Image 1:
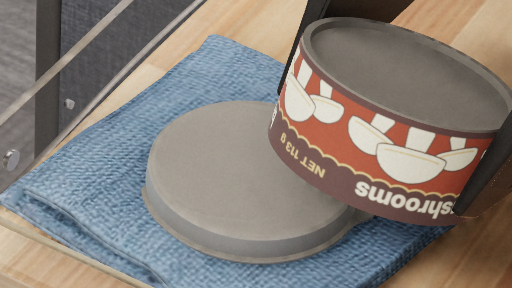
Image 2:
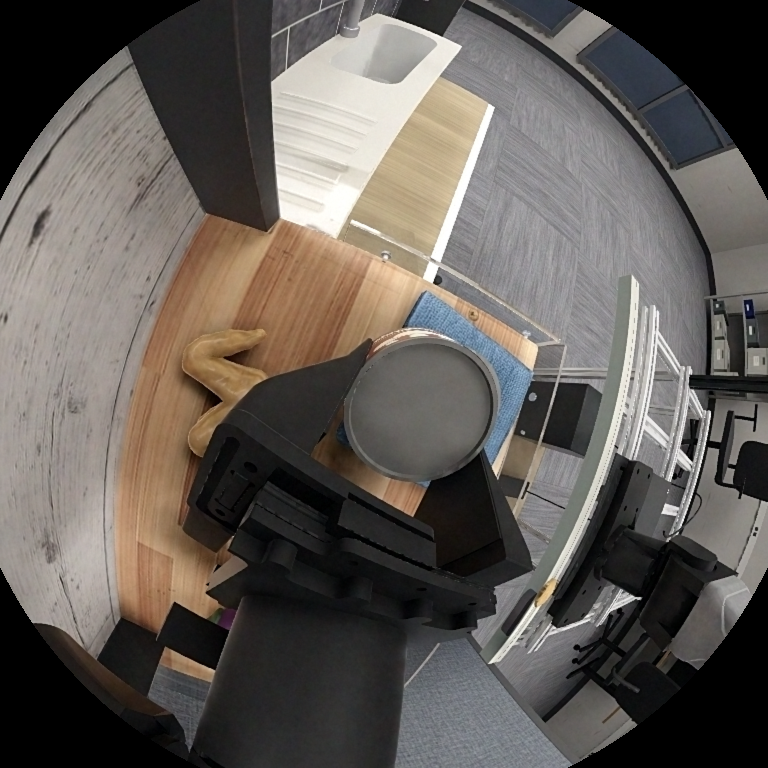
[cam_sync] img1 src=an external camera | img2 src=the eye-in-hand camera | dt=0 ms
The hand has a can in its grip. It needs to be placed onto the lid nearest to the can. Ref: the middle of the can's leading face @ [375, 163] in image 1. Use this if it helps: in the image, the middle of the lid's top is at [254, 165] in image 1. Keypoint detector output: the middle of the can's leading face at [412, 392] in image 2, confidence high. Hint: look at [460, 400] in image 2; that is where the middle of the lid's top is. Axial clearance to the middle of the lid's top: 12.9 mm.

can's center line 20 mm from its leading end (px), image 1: [399, 103]
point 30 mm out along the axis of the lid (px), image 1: [263, 86]
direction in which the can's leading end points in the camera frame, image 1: [-0.31, 0.86, 0.41]
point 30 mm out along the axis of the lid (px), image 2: [490, 405]
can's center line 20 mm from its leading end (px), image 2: [419, 407]
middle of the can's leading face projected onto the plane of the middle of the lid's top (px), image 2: [404, 390]
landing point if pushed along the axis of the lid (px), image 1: [369, 197]
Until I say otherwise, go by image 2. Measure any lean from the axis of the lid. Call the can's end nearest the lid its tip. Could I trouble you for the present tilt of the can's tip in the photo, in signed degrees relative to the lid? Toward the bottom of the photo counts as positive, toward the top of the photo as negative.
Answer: -18°
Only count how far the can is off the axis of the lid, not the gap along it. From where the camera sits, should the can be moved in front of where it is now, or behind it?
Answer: behind
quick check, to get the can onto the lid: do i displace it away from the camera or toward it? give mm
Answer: away from the camera, 35 mm
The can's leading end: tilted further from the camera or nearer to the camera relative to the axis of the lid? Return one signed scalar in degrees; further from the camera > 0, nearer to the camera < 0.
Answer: 9
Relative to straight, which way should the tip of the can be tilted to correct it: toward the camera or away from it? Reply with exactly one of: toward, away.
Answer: toward
